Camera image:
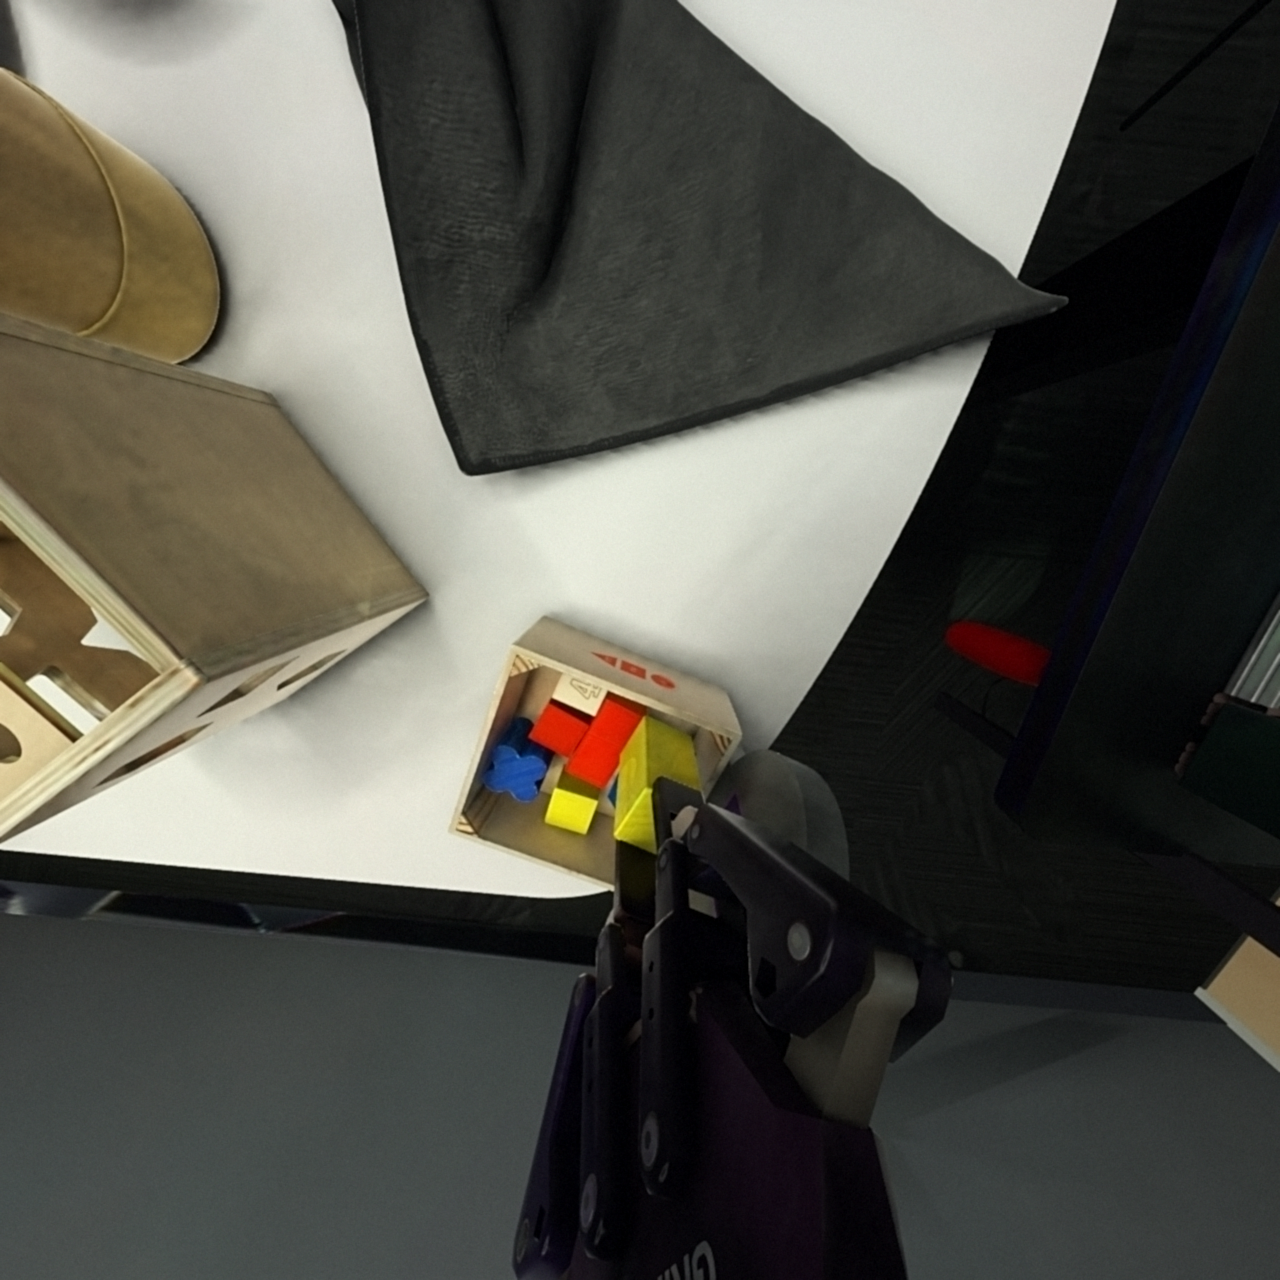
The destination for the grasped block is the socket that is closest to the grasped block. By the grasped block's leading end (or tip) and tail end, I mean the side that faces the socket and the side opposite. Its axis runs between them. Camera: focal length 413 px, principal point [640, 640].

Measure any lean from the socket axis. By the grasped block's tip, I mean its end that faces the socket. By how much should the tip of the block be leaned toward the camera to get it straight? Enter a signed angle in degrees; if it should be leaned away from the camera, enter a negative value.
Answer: 4.1°
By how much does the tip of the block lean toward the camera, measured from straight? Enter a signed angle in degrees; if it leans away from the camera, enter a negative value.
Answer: -4.1°
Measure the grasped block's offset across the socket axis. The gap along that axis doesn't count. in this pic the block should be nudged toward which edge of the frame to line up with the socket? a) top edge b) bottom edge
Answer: b
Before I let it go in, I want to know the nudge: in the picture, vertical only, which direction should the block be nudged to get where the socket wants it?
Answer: Down
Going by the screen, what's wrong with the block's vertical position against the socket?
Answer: It's high
